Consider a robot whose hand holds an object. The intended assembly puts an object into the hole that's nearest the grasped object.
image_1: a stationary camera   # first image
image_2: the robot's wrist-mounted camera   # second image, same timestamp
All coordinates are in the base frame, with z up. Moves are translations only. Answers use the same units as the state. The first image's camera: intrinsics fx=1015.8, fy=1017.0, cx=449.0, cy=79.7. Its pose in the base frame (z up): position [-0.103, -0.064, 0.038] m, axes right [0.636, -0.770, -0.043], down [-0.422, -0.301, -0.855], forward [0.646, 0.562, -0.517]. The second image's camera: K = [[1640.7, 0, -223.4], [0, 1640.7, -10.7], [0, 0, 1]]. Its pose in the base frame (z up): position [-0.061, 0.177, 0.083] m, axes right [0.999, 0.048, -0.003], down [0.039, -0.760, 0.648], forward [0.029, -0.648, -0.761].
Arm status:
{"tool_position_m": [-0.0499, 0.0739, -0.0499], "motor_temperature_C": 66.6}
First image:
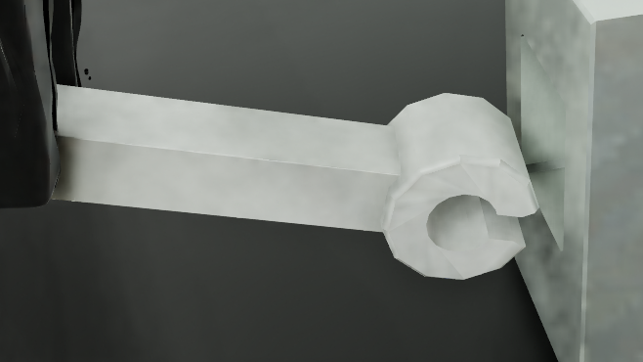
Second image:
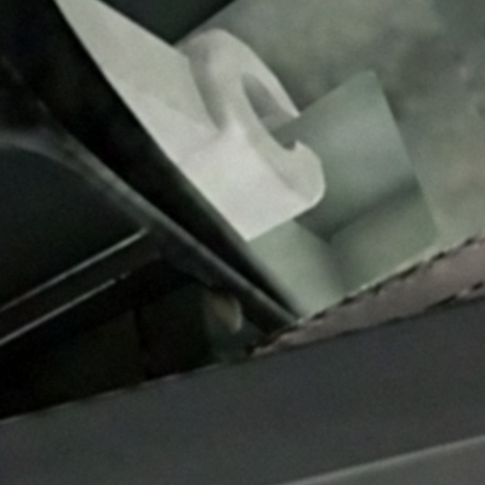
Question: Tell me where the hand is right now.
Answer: [-0.0499, 0.0739, -0.0499]

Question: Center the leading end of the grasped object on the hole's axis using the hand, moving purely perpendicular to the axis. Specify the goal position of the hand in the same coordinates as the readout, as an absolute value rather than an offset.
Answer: [-0.0460, 0.0790, -0.0444]

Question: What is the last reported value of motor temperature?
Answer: 66.6 C
